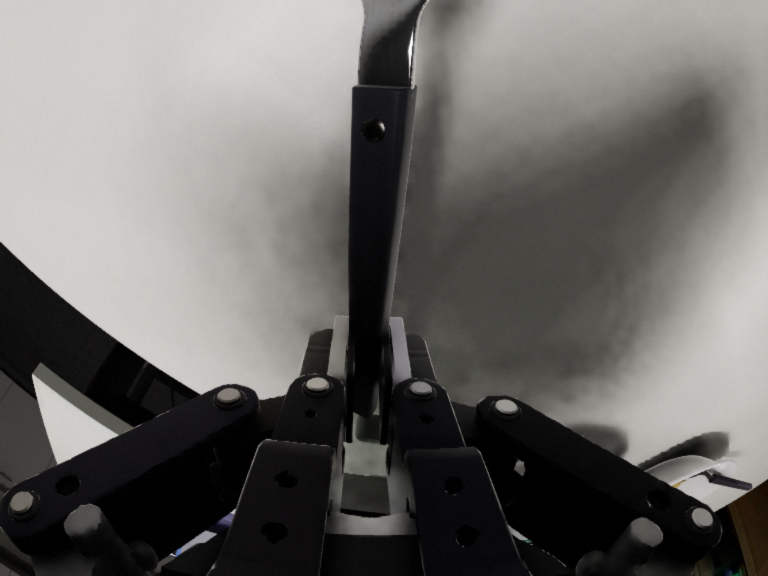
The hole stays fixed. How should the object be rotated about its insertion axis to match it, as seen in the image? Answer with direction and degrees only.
counterclockwise 21 degrees
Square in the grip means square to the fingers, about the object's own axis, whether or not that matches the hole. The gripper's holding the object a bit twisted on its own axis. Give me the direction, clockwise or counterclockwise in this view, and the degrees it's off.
Clockwise, 27°
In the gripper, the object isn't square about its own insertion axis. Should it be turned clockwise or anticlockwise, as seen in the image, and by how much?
anticlockwise, 27°
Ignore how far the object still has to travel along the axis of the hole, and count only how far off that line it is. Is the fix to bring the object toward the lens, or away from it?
Toward the lens, 5.1 mm.
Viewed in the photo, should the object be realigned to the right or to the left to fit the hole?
Right
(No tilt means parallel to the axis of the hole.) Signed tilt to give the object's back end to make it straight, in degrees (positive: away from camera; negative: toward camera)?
+4°
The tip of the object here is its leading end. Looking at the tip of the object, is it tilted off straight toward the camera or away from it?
Away
